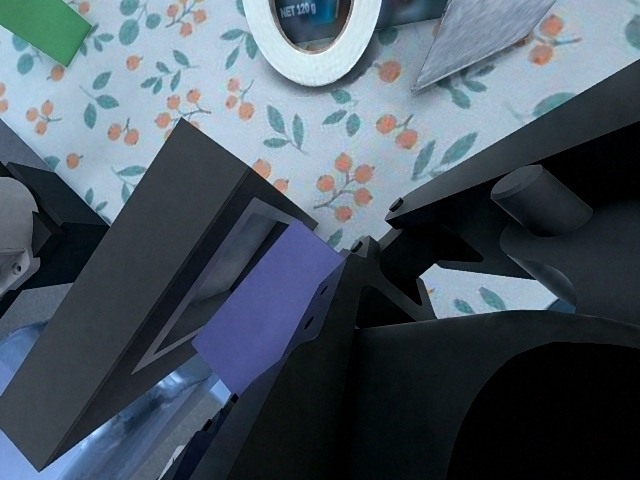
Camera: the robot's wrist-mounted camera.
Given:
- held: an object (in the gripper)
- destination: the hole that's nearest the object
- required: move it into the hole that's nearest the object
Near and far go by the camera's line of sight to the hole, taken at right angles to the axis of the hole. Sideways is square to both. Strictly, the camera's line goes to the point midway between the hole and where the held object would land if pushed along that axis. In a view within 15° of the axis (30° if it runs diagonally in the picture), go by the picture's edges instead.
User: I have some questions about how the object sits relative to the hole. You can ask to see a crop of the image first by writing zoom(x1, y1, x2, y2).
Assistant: zoom(80, 130, 390, 440)
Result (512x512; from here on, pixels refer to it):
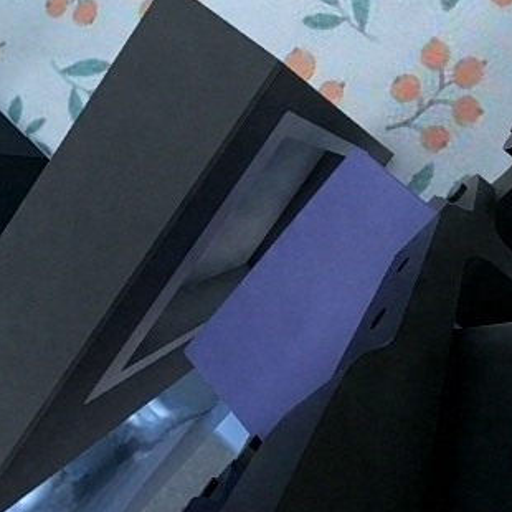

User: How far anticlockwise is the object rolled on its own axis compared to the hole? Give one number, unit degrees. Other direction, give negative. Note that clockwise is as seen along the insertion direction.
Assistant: -5

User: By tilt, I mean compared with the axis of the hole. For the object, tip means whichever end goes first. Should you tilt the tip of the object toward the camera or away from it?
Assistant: toward

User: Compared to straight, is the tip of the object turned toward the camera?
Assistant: No

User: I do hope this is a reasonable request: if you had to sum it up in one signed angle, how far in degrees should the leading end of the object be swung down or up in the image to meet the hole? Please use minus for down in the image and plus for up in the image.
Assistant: -5°

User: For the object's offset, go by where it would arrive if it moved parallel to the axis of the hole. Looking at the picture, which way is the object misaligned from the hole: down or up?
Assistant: Up

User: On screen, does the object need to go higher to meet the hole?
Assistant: No

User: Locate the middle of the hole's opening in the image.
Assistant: (275, 235)

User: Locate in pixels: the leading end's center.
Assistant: (320, 241)

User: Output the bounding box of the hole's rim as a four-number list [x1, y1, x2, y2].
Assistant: [117, 135, 359, 374]

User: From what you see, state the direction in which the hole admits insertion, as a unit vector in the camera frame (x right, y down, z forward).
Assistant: [-0.80, -0.59, 0.11]

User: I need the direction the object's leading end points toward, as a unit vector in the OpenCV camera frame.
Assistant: [-0.75, -0.63, 0.21]

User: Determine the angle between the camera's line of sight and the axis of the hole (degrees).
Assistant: 73°

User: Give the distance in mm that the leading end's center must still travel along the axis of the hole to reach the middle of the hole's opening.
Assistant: 14.7 mm

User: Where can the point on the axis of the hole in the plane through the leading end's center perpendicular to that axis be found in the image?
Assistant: (305, 259)

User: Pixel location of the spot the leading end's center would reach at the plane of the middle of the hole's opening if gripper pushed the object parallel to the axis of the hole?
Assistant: (290, 217)
